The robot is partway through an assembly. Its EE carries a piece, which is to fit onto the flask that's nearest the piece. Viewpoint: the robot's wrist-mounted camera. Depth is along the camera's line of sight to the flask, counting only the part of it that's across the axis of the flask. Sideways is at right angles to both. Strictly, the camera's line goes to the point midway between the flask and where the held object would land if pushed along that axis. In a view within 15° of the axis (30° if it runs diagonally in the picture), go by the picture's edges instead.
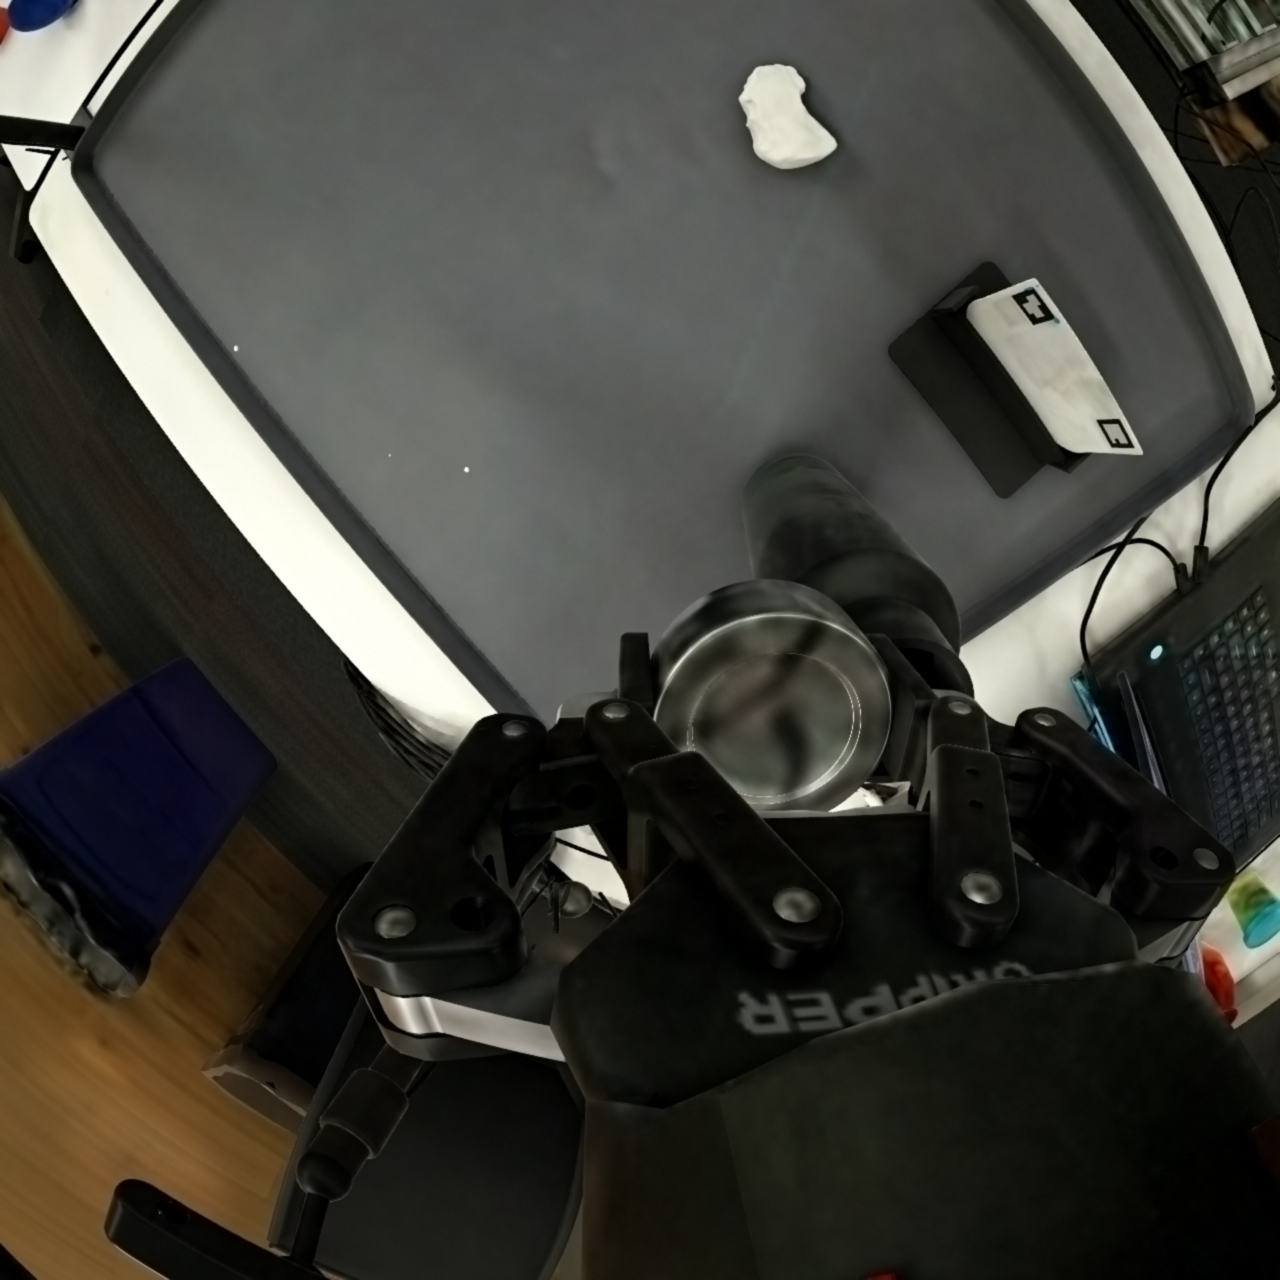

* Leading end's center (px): (759, 686)
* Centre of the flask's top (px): (896, 715)
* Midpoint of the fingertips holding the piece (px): (751, 659)
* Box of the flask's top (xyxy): [813, 638, 975, 784]
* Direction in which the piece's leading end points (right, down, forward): [-0.01, -0.39, 0.92]
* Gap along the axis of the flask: 14.5 mm
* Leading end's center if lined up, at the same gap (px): (908, 743)
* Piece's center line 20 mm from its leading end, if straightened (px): (764, 729)
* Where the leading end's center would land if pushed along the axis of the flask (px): (756, 661)
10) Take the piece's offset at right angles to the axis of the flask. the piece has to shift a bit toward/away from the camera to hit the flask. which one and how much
away, 31.0 mm
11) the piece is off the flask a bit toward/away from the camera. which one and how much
toward, 31.0 mm
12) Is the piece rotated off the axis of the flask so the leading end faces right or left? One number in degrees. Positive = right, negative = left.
-7
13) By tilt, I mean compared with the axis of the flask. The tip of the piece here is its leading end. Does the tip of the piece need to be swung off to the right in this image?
Yes.
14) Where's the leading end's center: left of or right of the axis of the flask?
Left
